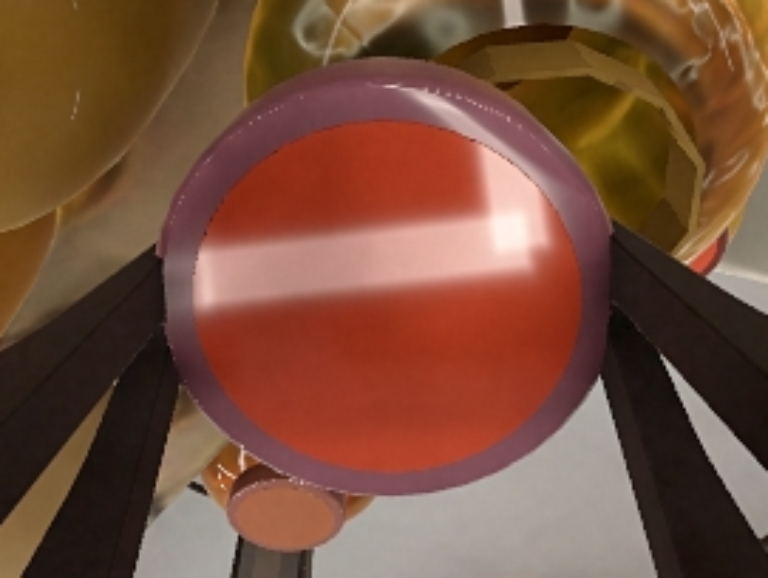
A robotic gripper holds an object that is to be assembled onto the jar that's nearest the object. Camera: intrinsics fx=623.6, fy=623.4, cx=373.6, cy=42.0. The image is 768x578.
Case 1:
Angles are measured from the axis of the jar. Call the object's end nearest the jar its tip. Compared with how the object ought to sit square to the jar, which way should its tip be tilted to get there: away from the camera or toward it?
Toward it

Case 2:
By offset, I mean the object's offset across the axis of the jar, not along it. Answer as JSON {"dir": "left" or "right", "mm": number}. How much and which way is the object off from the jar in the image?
{"dir": "left", "mm": 29.5}

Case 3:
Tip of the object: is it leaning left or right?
Left.
